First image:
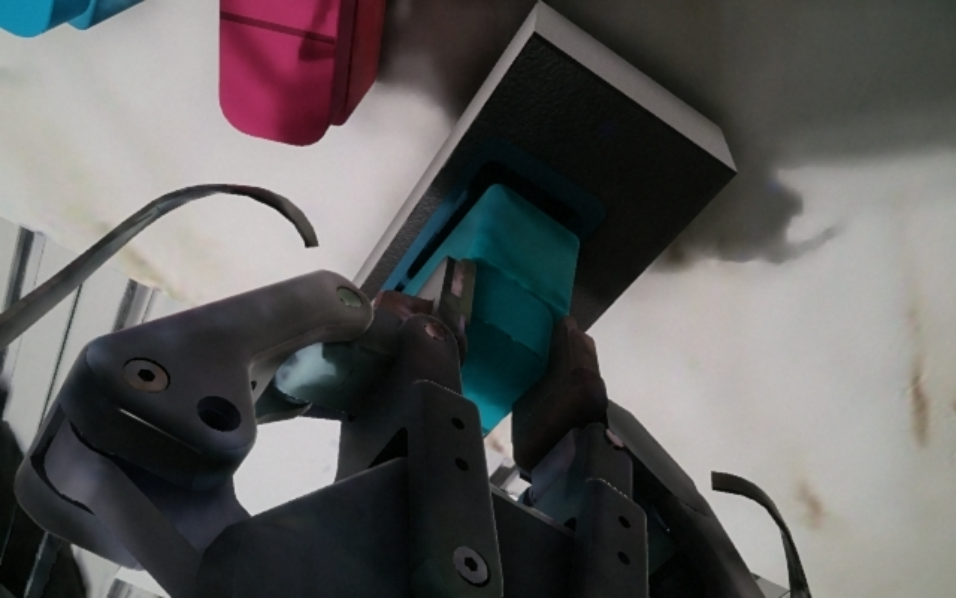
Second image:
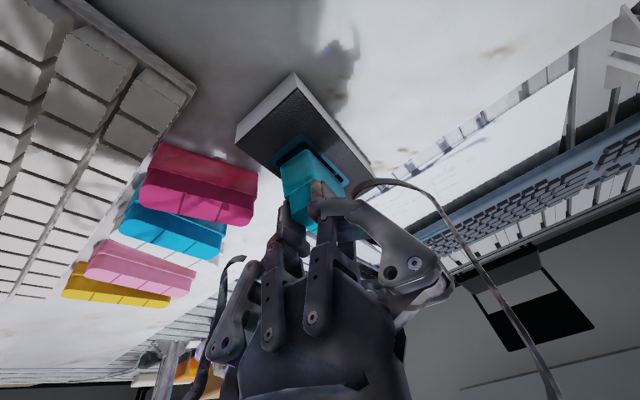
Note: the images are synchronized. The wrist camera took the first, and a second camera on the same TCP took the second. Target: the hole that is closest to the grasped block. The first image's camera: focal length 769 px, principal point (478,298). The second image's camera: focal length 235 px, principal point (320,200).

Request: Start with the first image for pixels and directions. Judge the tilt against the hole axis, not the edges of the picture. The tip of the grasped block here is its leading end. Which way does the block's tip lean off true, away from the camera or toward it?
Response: Toward
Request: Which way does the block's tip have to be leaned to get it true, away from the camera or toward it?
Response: Away
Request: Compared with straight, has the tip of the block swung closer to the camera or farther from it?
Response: closer
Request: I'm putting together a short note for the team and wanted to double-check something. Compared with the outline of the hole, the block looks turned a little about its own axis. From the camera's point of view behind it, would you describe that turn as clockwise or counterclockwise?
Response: Clockwise
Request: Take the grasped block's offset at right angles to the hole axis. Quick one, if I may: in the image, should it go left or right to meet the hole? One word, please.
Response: left
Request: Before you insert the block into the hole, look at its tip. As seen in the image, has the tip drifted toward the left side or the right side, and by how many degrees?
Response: The right side, 3.1 degrees
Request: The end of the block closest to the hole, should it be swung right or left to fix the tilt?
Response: It should be swung left.
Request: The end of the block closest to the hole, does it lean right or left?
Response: It leans right.
